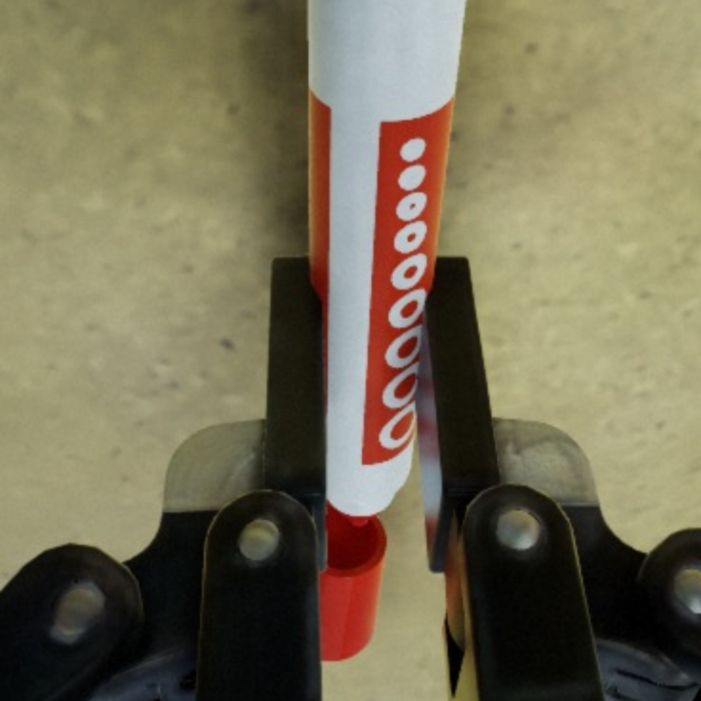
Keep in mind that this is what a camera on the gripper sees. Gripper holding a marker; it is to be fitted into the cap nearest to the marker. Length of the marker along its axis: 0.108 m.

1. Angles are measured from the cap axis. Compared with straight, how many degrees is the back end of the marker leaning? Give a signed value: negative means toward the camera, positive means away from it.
-6°
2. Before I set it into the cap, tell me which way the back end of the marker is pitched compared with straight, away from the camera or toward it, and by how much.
Toward the camera by 6°
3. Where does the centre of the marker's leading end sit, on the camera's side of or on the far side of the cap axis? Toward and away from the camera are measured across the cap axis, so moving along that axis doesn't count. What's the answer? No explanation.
Camera's side
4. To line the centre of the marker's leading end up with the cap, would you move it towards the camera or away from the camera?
Away
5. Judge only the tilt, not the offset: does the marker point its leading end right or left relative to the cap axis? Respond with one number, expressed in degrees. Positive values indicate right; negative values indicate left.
4
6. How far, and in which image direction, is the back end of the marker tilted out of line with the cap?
4° to the left
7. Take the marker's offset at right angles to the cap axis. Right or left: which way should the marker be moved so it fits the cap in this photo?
left
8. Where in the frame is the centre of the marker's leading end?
[358, 518]
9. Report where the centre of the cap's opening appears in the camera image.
[341, 536]
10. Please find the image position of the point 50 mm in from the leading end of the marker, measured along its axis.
[369, 314]
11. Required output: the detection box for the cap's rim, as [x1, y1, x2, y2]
[305, 506, 378, 569]
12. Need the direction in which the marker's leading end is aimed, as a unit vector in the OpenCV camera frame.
[-0.05, 0.82, 0.57]
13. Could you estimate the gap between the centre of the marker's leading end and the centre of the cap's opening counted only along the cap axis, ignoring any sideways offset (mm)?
9 mm
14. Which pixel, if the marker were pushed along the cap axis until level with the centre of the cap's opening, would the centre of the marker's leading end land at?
[352, 550]
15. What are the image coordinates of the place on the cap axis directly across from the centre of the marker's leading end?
[347, 504]
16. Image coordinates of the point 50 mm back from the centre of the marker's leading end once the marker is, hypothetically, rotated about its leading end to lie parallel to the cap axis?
[396, 292]
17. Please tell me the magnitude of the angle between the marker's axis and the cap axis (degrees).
8°
